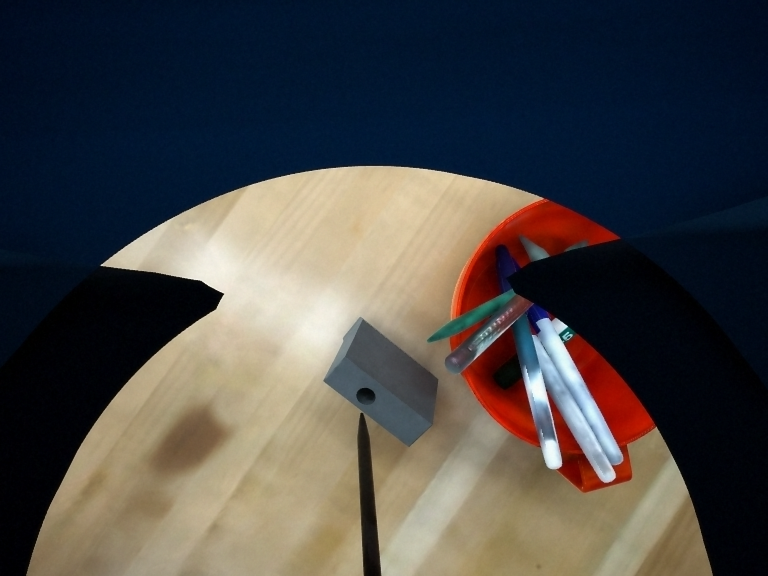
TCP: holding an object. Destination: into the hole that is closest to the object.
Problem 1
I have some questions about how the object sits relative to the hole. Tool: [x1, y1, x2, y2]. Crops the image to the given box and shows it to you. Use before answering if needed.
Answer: [300, 360, 400, 460]
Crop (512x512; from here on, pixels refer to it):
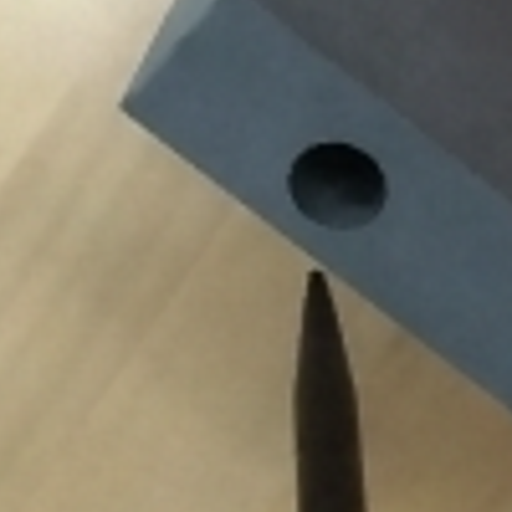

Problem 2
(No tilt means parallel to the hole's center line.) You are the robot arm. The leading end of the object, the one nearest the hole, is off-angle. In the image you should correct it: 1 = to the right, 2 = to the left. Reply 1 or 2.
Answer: 1

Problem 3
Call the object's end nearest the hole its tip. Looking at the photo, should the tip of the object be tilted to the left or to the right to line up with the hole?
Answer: To the right.

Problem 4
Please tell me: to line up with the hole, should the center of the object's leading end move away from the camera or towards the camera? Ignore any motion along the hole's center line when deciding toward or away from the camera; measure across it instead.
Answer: towards

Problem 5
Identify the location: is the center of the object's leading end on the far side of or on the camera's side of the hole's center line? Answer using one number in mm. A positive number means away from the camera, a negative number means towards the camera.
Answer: 3

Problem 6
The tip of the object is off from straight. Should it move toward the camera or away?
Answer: toward

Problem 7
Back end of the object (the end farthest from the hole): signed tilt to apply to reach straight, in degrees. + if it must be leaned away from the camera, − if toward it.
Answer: 4°
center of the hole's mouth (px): [337, 186]
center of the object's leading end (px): [316, 275]
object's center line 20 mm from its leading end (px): [324, 396]
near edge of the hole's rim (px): [351, 145]
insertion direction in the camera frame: [0.16, -0.35, 0.92]
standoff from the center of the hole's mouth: 12 mm
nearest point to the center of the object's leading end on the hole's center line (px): [314, 251]
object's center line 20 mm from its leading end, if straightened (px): [275, 395]
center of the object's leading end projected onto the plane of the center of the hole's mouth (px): [339, 209]
